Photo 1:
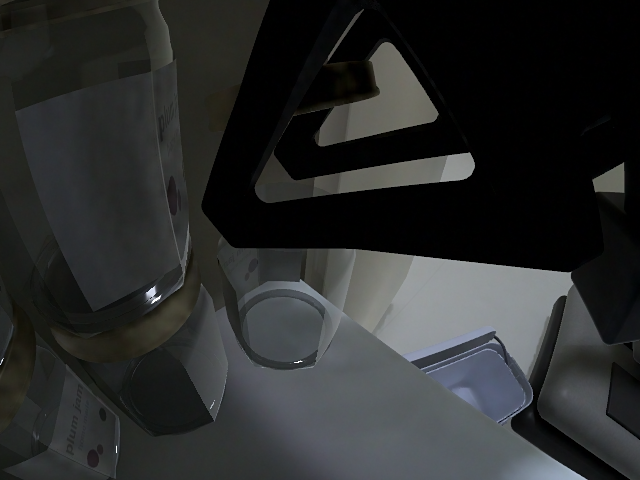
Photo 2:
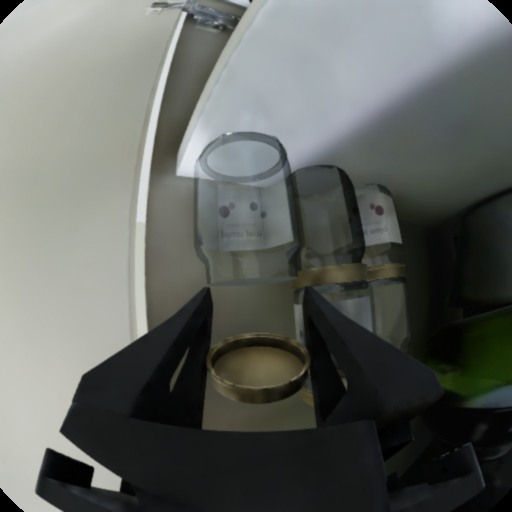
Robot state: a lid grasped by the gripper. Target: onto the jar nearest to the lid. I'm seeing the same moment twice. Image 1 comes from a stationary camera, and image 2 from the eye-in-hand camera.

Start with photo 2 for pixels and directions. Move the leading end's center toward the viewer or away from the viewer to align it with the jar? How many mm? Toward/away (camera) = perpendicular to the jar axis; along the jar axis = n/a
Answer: toward, 0.5 mm

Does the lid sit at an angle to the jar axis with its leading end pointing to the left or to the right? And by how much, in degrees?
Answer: right, 3°

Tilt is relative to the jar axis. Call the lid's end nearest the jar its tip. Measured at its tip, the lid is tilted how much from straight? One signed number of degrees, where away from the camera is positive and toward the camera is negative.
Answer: -19°

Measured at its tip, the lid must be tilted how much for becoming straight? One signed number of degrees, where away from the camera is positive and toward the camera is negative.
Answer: +19°

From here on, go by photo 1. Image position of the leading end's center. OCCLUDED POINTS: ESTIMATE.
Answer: [293, 108]

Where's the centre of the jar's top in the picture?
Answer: [288, 211]

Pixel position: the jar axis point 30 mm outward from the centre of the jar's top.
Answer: [294, 122]

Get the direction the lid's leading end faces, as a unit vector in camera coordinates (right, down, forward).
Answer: [0.19, 0.86, 0.48]

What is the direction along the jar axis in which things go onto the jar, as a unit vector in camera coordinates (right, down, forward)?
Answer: [-0.10, 0.79, 0.61]

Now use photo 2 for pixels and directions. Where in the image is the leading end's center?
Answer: [258, 355]

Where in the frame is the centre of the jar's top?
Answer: [252, 282]

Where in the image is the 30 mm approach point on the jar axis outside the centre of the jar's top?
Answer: [257, 347]

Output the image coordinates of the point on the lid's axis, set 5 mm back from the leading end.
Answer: [258, 364]

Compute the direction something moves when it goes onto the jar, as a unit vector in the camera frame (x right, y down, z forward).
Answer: [-0.08, -0.98, 0.18]

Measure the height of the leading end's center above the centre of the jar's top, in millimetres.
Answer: 34.0 mm

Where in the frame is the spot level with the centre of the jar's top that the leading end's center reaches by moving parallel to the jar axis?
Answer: [252, 282]

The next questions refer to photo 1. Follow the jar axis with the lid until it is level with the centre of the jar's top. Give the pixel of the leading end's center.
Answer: [287, 210]

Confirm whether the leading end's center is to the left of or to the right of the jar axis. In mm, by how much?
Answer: left, 0.4 mm
